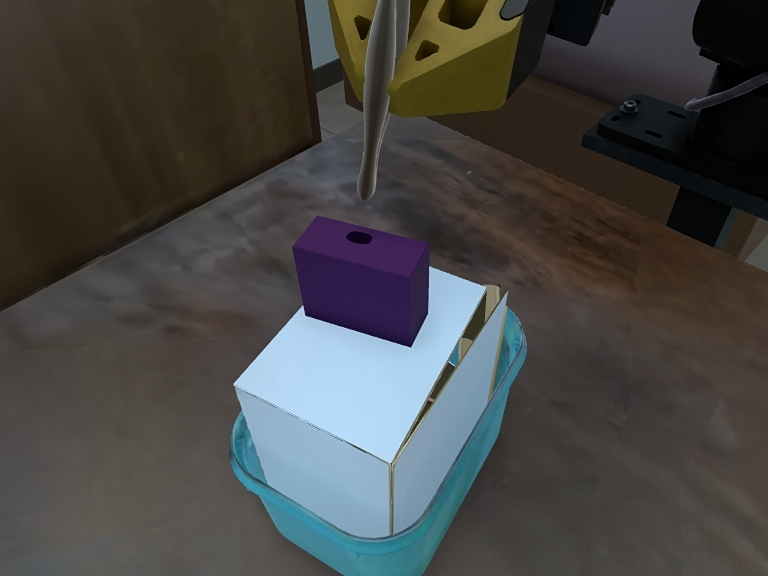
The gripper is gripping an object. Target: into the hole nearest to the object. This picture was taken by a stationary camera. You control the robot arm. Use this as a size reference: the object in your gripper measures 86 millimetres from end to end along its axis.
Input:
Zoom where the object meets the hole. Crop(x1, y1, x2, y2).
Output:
crop(300, 100, 470, 270)
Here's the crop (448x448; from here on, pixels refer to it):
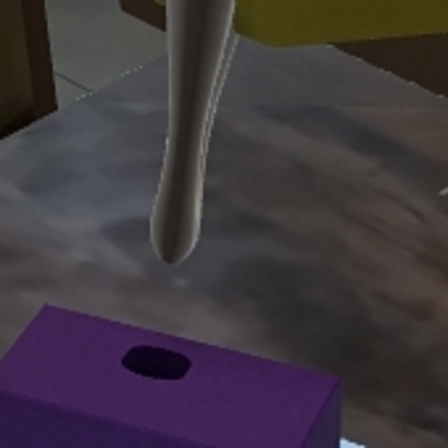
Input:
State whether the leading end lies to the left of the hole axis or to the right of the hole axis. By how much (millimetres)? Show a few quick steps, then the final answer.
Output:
Leading end at (170, 257), hole at (156, 362)
Gap along the axis ≈ 17.2 mm
Pushed straight in, it lands at (177, 359)
Its miss has a component of 21.7 px to the right
Scale that way ≈ 7.3 px/mm
Offset = 21.7 / 7.3 = 3.0 mm
Answer: right, 3.0 mm
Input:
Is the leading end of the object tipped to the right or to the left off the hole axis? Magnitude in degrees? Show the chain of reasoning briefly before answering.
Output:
Leading end at (170, 257)
30 mm back along its center line: (200, 59)
If it were straight, that would be at (154, 48)
The difference has a component of 43.9 px to the right
At about 8.64 px/mm, that's 43.9 / 8.64 = 5.1 mm
Its top leans asin(5.1 / 30) = 10° that way, so its leading end points to the left
Answer: left, 10 degrees
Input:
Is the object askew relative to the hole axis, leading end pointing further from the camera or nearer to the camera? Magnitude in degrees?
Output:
further, 5 degrees
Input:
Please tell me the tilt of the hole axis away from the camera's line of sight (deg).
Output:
50 degrees
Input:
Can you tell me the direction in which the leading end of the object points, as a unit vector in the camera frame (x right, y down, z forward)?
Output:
[-0.14, 0.65, 0.75]
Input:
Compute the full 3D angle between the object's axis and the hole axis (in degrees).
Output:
11 degrees
